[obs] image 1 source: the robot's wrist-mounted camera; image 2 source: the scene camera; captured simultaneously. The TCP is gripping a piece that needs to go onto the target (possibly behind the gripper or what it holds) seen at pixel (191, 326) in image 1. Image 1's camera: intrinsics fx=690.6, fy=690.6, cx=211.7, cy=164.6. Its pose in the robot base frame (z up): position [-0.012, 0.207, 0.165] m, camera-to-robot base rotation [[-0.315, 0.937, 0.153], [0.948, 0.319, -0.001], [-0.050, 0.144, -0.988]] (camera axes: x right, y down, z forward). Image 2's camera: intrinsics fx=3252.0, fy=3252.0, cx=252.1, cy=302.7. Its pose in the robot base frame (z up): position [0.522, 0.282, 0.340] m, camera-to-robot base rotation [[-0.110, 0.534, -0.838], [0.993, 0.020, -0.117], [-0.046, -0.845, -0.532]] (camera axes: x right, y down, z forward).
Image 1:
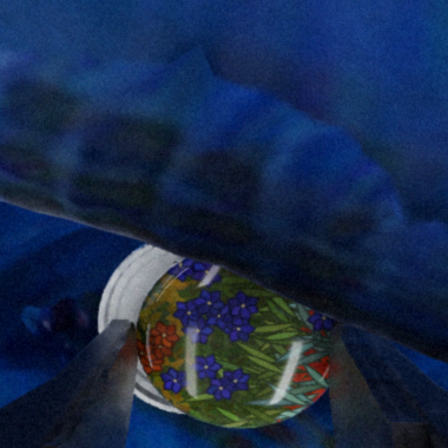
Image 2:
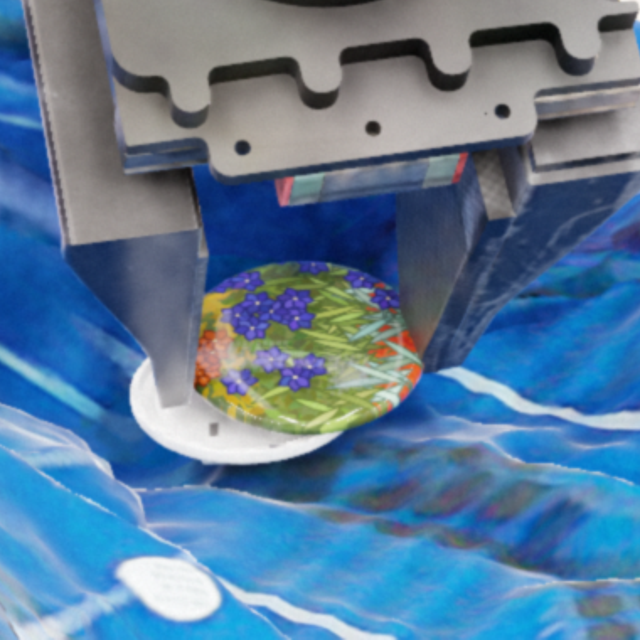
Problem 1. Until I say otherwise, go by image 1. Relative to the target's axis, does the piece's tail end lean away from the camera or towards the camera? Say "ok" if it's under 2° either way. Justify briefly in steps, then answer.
If it were straight, the piece would be seen about 22° from end-on
It's seen about 33° from end-on
Its tail end leans 33 - 22 = 11° away from the camera, so its leading end points towards the camera
So: away
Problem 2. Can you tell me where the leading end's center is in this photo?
(239, 336)
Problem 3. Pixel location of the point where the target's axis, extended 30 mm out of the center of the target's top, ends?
(178, 390)
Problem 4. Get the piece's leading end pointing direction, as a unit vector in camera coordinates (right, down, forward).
[0.04, -0.32, 0.95]
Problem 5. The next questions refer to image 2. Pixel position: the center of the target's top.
(246, 384)
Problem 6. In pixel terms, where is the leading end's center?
(303, 351)
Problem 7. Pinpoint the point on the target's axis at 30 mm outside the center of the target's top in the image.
(238, 239)
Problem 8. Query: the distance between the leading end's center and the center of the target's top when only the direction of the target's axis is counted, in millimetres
5.1
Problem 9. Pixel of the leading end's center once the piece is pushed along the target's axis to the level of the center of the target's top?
(304, 375)
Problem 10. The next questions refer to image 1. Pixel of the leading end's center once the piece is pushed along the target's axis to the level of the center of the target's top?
(239, 327)
